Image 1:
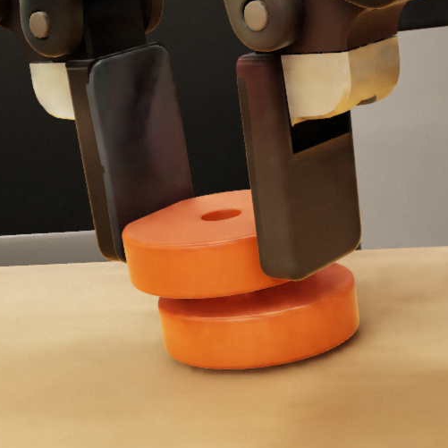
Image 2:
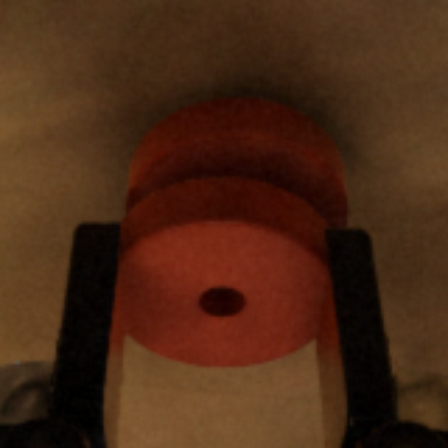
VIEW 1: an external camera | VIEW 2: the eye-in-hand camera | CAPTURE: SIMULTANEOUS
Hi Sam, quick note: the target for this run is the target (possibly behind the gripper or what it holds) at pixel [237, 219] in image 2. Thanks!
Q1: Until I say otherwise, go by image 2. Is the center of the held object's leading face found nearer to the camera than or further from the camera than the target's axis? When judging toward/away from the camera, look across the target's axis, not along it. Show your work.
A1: Image 2: leading end at (223, 254), target at (237, 219)
Image 1: leading end at (230, 267), target at (255, 285)
Let g be the gap along the axis, d the offset away from image 2's camera, and s the offset to the right in image 2
s ≈ -2.3 mm
In image 2 it looks 5.7 mm out along the axis: 0.71 g + 0.71 d + 0.01 s = 5.7
In image 1 it looks 3.8 mm out along the axis: 0.96 g - 0.22 d - 0.17 s = 3.8
Solving: g = 4.4 mm, d = 3.7 mm
Final answer: further
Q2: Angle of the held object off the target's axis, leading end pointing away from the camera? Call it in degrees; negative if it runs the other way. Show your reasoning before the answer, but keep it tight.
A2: If it were straight, the held object would be seen about 47° from end-on
It's seen about 48° from end-on
Its back end leans 48 - 47 = 1° further from the camera, so its leading end points nearer to the camera
Final answer: -1
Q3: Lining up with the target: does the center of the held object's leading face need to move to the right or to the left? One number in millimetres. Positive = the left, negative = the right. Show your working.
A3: Leading end at (223, 254), target at (237, 219)
Gap along the axis ≈ 4.4 mm
Pushed straight on, it lands at (223, 235)
Its miss has a component of 13.8 px to the left
Scale that way ≈ 6.03 px/mm
Offset = 13.8 / 6.03 = 2.3 mm
Final answer: -2.3
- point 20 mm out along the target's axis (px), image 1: (240, 179)
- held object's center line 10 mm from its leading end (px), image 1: (222, 215)
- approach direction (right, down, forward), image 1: [0.13, 0.93, 0.33]
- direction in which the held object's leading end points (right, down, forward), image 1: [0.14, 0.93, 0.35]
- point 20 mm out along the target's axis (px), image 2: (237, 312)
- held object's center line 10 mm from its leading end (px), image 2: (222, 301)
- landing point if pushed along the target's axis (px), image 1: (233, 290)
